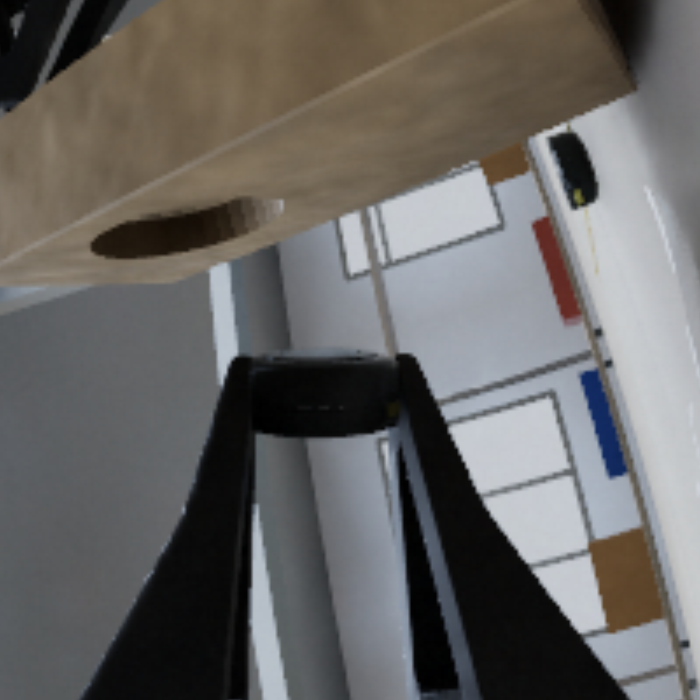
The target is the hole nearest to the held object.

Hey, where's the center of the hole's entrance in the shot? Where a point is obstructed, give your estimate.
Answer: [188, 230]

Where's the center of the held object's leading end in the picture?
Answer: [319, 351]

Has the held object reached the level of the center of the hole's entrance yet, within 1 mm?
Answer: No

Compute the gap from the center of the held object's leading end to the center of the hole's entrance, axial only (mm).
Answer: 26 mm

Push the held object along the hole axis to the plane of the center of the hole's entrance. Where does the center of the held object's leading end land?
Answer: [282, 214]

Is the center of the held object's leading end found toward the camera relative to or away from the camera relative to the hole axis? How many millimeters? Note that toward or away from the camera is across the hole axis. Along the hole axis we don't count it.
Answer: Unclear from this view: somewhere between 1 mm toward and 10 mm away. I'd look again from closer, or from another side.

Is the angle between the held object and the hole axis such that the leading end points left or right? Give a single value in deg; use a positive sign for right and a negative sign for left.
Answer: 14

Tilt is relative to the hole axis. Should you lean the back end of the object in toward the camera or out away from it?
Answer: toward

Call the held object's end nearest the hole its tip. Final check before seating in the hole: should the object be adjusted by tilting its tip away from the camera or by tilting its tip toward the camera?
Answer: It should be adjusted by tilting its tip 8° away from the camera.
